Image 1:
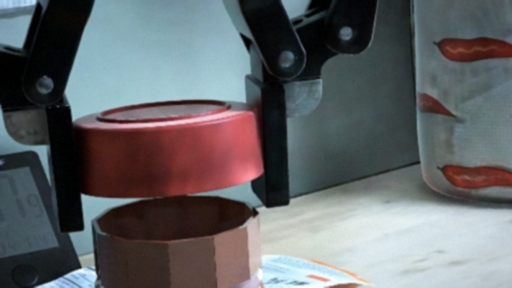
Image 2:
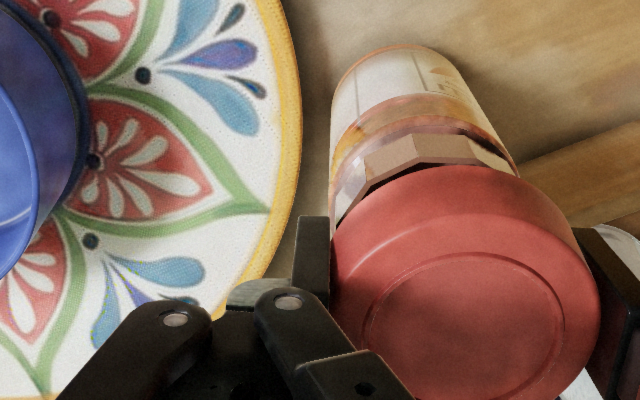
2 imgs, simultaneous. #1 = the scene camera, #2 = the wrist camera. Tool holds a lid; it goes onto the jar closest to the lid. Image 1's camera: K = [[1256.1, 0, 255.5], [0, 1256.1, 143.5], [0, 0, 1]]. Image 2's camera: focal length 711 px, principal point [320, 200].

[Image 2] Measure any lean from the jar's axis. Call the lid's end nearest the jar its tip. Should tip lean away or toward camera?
away
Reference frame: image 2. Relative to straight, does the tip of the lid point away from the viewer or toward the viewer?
toward
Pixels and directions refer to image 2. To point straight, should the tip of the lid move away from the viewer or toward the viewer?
away
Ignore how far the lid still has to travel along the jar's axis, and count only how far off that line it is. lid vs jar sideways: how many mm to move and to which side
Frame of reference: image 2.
1 mm, left
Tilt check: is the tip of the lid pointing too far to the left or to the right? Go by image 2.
right
